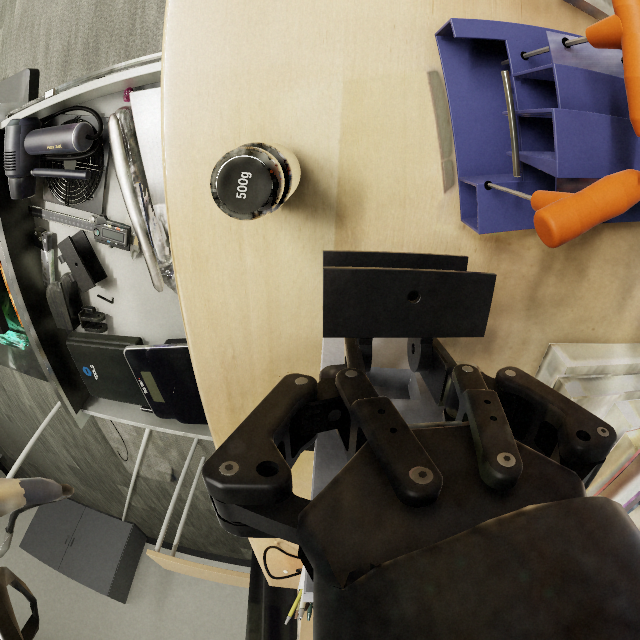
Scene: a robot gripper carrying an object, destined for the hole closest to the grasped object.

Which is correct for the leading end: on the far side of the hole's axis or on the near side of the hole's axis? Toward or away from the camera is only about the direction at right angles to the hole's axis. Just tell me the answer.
near side
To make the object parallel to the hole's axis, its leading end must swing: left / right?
left
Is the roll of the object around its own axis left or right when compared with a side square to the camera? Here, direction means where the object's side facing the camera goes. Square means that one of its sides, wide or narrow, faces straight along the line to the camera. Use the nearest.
right
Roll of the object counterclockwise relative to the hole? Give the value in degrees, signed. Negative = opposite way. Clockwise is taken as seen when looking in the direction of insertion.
2.3
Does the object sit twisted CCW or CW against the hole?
It sits twisted 2.3° CCW.
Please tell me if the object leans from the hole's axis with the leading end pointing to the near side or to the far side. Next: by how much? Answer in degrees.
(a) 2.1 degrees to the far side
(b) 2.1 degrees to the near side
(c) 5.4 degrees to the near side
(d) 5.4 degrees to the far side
c
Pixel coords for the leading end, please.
[388, 369]
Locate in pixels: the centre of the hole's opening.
[385, 382]
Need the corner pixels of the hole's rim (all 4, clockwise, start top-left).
[351, 365], [413, 369], [421, 399], [352, 396]
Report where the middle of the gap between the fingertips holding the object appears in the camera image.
[389, 348]
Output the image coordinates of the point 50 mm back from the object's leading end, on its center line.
[399, 276]
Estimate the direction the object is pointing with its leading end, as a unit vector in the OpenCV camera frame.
[0.00, 0.91, 0.42]
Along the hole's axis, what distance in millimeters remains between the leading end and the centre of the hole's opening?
11.4 mm
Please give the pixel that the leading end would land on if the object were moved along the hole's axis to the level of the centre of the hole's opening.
[384, 385]
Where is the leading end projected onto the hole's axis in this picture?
[389, 366]
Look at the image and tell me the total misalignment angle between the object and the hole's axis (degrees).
7.5 degrees
